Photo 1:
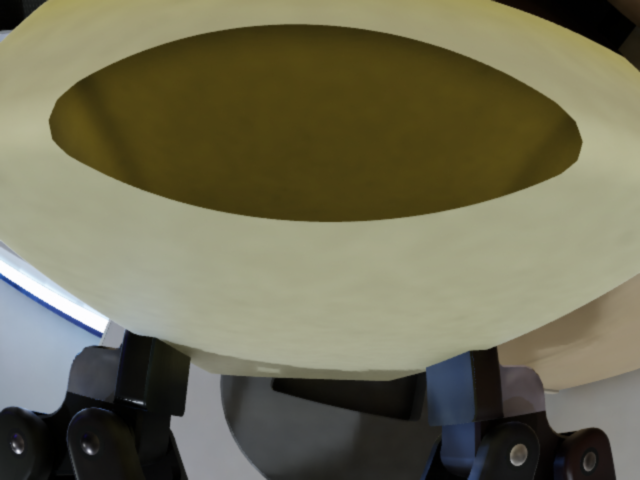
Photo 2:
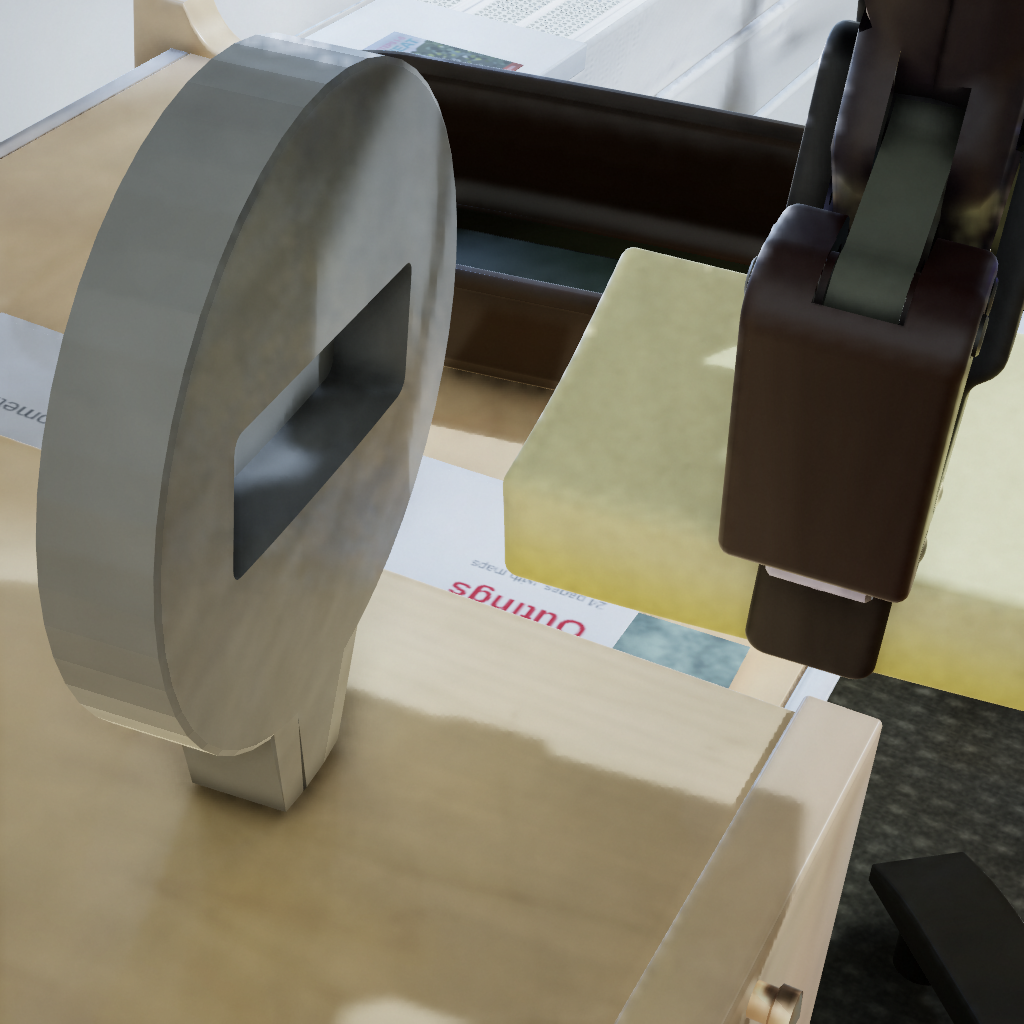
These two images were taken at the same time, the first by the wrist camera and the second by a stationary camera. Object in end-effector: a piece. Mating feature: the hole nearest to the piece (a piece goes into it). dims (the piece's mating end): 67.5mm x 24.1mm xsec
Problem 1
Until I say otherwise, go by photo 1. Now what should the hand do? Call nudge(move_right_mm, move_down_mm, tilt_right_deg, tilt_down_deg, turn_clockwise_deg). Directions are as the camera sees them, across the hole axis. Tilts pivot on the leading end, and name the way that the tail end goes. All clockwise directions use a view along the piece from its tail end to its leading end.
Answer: nudge(24.7, 8.1, 0, -1, 13)
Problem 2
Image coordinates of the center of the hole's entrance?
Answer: [353, 379]
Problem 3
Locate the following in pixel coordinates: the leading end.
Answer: [301, 348]
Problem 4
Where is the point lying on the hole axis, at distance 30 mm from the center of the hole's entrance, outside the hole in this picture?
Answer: [367, 371]
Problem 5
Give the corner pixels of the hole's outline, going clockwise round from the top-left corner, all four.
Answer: [285, 332], [429, 366], [419, 422], [268, 389]
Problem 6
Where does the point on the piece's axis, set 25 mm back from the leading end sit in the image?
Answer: [303, 333]
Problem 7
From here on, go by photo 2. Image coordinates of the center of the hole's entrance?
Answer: [328, 413]
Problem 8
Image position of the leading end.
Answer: [563, 402]
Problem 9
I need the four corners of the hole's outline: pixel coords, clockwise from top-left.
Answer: [412, 257], [404, 391], [233, 589], [234, 440]
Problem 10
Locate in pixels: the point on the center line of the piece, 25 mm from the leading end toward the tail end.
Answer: [698, 434]
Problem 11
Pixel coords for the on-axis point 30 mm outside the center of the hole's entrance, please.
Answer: [492, 456]
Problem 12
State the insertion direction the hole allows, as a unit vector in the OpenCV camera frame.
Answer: [-0.94, -0.25, 0.25]
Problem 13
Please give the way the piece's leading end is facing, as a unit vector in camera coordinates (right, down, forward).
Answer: [-0.94, -0.24, 0.26]
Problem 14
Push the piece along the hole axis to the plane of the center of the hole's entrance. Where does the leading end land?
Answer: [387, 357]
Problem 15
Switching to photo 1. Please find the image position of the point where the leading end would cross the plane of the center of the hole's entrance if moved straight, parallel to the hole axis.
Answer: [299, 362]
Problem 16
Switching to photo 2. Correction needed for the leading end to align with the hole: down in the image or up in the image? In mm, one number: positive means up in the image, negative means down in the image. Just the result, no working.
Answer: -12.1
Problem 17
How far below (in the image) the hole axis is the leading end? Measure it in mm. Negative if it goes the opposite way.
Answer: -12.1
